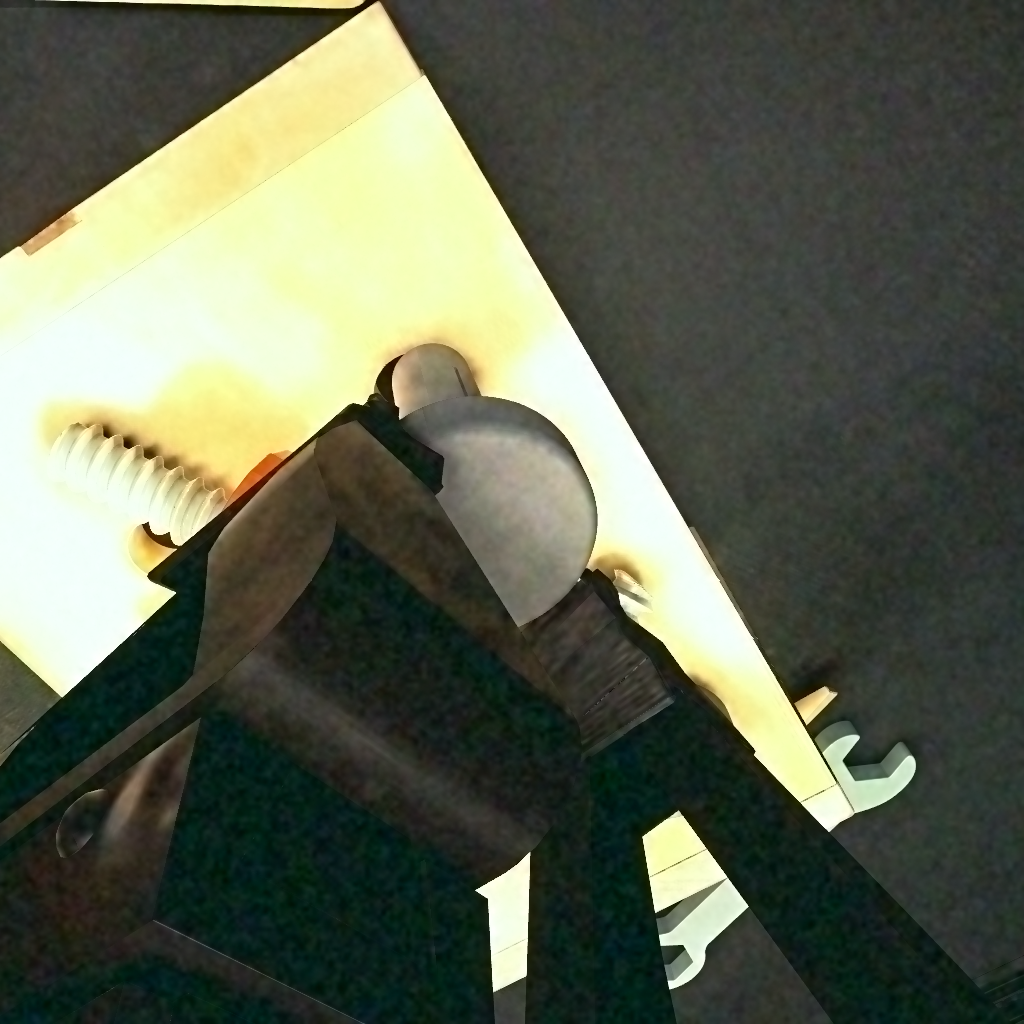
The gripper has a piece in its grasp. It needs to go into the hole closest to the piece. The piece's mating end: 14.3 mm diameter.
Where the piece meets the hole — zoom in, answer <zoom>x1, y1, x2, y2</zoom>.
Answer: <zoom>280, 240, 550, 510</zoom>
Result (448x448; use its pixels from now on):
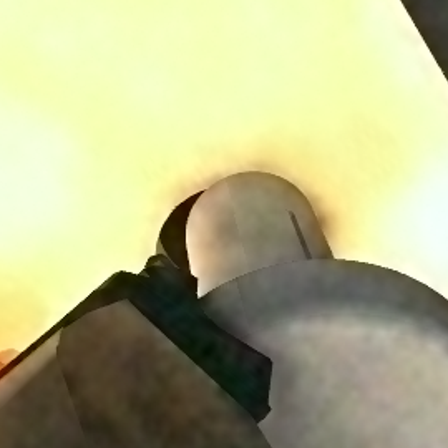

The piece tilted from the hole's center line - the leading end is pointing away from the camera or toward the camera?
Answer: toward

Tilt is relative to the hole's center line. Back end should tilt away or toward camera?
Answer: toward

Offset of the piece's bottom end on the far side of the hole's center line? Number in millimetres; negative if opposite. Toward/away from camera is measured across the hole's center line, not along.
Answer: -3.3

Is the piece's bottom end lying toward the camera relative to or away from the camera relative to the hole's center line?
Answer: toward

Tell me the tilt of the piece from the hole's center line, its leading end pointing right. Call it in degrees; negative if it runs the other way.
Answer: -3.9

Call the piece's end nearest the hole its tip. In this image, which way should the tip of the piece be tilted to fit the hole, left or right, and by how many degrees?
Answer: Right, 3.9 degrees
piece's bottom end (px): x=251, y=232
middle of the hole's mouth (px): x=230, y=257
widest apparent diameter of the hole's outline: 150 px
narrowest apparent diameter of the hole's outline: 139 px
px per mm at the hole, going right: 9.3
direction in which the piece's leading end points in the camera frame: [-0.18, -0.49, 0.85]
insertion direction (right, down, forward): [-0.11, -0.47, 0.88]
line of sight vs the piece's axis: 23.2°
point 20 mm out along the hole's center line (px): x=237, y=332
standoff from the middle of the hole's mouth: 1.7 mm
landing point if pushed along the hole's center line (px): x=250, y=226
